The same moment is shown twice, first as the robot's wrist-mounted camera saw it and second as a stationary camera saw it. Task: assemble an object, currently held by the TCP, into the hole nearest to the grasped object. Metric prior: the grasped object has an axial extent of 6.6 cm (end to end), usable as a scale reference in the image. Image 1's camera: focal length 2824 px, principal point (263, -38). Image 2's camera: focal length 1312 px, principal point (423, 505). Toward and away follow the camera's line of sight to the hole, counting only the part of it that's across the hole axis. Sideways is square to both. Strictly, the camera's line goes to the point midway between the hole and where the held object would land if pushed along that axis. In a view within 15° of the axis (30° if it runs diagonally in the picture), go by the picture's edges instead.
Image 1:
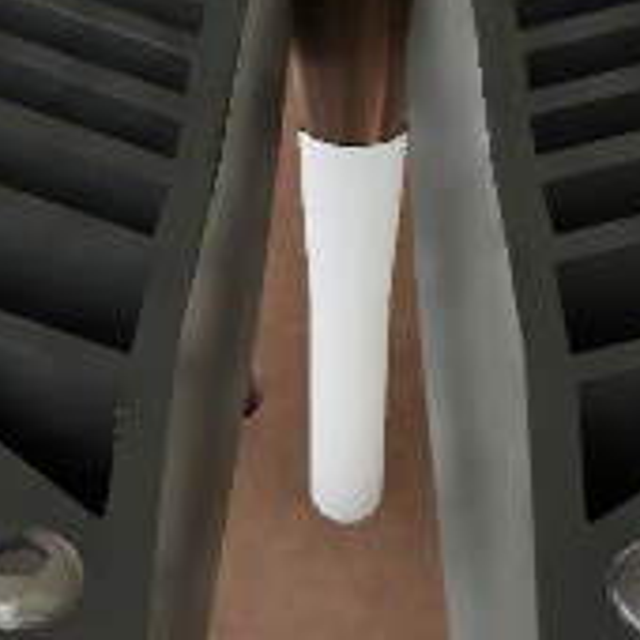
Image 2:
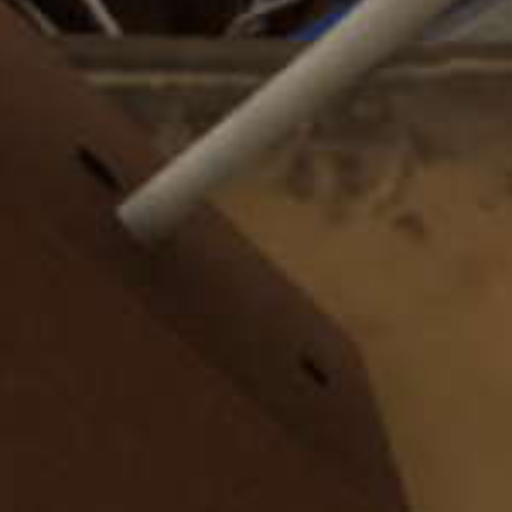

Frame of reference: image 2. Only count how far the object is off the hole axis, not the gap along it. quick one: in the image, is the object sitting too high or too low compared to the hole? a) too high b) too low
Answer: b
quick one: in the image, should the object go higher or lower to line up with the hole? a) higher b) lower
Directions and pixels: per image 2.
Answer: a
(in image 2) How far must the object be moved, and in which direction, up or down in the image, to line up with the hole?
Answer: 6.3 mm up
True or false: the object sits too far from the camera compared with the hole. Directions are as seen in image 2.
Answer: False
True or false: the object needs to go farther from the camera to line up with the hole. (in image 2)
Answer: True
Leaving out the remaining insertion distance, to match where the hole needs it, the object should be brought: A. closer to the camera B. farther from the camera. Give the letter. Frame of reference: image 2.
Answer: B
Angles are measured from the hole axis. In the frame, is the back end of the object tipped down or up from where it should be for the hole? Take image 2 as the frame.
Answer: down
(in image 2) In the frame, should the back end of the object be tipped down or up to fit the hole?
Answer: up
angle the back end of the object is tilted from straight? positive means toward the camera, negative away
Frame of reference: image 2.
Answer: -7°
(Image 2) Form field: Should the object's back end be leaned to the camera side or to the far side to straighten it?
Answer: The back end should be leaned 7° to the camera side.
